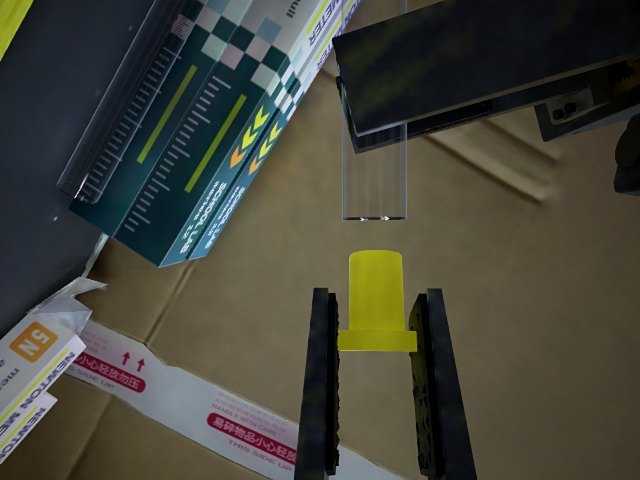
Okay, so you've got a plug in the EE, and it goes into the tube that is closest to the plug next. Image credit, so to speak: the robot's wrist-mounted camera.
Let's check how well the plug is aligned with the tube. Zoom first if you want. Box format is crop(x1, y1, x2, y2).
crop(260, 190, 470, 400)
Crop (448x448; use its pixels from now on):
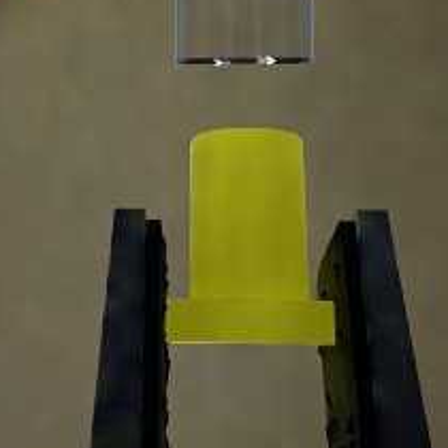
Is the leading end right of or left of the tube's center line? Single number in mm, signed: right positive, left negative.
0.3
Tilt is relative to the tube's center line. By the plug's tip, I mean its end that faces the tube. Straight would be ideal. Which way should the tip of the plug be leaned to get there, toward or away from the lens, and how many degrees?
Toward the lens, 17°
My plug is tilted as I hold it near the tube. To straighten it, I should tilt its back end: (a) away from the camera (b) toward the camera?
a
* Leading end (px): (246, 139)
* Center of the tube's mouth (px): (243, 63)
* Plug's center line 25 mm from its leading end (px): (249, 317)
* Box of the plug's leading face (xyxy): [191, 126, 302, 151]
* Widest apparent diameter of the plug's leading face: 111 px
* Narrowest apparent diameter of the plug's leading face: 25 px
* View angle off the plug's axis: 77°
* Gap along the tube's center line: 10.9 mm
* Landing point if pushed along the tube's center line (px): (246, 64)
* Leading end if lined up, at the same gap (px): (243, 142)
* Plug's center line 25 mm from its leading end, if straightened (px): (246, 310)
